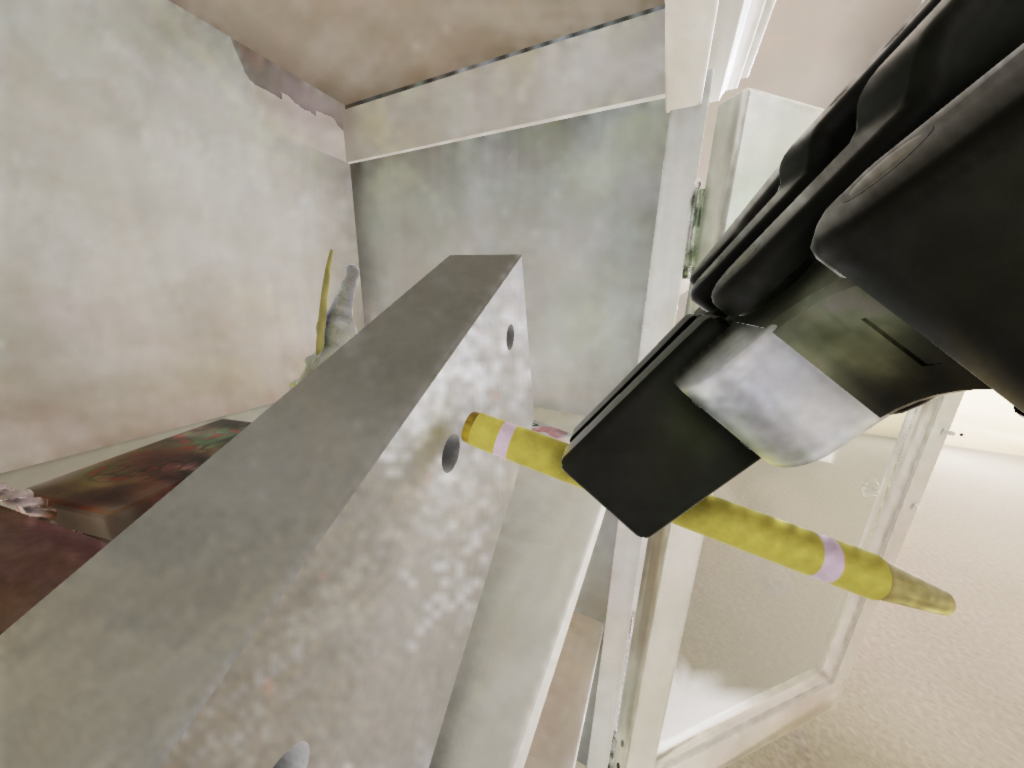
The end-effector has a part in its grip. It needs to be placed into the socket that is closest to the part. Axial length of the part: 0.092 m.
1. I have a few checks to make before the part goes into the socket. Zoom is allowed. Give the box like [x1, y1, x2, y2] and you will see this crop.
[410, 320, 600, 510]
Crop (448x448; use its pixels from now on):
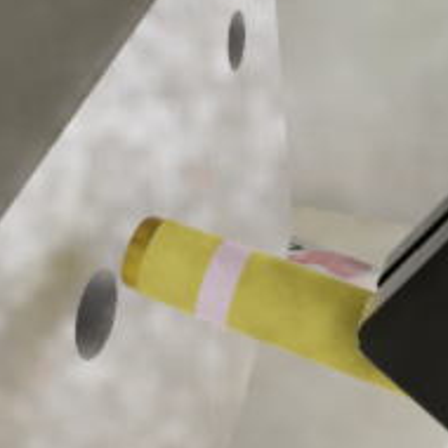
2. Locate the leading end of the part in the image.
[136, 249]
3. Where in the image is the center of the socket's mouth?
[97, 313]
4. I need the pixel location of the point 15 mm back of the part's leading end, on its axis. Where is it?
[278, 302]
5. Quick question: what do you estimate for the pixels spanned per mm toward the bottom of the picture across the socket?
10.0
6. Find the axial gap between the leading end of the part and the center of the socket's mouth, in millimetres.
4.4 mm
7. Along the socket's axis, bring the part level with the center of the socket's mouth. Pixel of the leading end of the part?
[95, 244]
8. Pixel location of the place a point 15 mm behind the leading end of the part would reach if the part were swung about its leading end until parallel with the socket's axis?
[284, 270]
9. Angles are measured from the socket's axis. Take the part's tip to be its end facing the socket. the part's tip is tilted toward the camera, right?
yes
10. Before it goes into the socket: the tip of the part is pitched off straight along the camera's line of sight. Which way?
Toward the lens
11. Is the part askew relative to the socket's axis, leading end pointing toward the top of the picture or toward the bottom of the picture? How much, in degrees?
up, 11.5 deg
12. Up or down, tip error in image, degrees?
Up 11.5°
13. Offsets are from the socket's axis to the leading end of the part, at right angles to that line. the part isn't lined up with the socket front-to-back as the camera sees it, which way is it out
forward, toward the camera
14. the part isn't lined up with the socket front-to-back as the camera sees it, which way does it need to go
back, away from the camera
